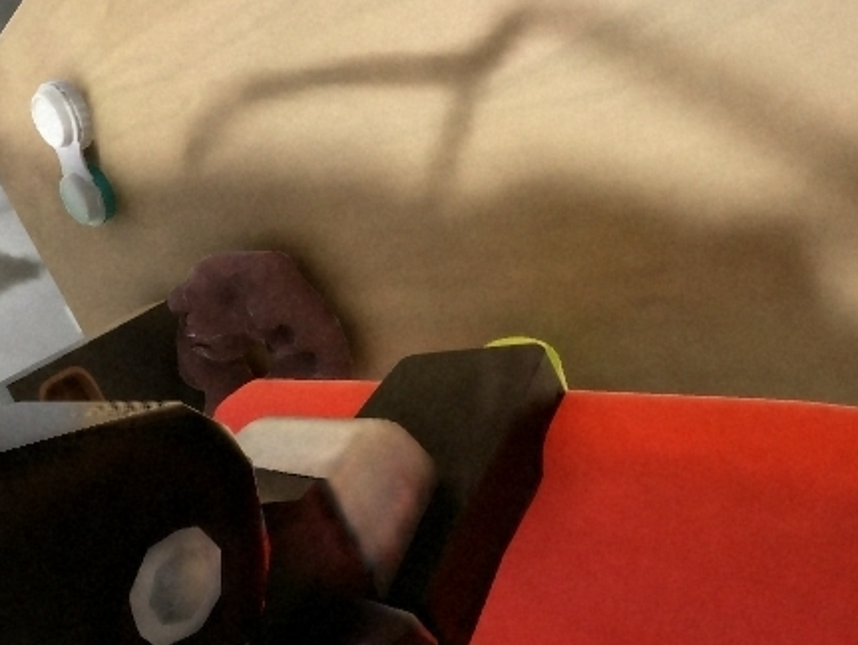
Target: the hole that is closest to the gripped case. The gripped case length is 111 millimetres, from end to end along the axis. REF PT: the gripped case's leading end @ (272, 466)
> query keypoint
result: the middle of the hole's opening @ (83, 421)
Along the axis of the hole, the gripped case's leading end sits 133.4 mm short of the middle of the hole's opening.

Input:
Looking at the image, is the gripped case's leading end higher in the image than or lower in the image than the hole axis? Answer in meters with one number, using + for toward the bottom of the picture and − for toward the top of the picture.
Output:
+0.0056
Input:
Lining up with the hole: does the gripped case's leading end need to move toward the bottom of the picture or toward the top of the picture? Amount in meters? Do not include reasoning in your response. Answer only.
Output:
0.0056 m up
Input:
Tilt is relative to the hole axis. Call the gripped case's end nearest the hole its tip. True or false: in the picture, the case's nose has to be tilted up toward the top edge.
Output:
False
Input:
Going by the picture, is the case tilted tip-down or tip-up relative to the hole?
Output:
tip-up
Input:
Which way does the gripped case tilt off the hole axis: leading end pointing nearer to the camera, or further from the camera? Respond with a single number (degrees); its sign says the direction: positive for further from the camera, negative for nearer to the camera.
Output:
+3.4
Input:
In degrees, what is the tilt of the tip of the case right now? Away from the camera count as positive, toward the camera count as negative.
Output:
+3.4°
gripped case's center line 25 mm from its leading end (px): (347, 486)
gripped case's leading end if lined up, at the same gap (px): (277, 442)
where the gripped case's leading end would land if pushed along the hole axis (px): (79, 434)
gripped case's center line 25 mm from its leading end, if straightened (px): (353, 480)
